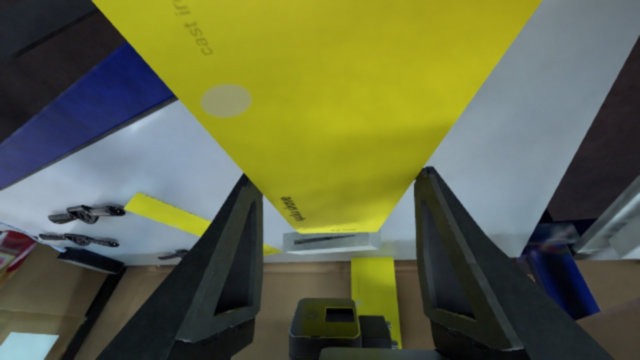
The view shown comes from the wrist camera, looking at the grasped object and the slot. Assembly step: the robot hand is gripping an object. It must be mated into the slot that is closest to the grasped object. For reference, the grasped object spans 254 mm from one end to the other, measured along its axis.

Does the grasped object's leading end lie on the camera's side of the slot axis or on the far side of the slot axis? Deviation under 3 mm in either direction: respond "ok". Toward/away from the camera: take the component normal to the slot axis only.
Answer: camera's side
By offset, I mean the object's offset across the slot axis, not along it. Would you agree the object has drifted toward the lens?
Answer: Yes
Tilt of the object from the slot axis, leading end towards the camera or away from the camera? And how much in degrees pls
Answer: away, 22 deg
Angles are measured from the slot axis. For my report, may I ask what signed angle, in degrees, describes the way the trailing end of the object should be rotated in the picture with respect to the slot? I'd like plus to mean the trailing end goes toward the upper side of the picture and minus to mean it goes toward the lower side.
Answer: -9°
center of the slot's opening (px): [322, 238]
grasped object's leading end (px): [338, 232]
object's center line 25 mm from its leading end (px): [337, 226]
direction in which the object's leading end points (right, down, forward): [0.08, 0.41, 0.91]
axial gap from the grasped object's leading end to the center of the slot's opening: 24.2 mm
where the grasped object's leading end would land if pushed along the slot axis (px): [347, 235]
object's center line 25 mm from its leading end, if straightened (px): [326, 228]
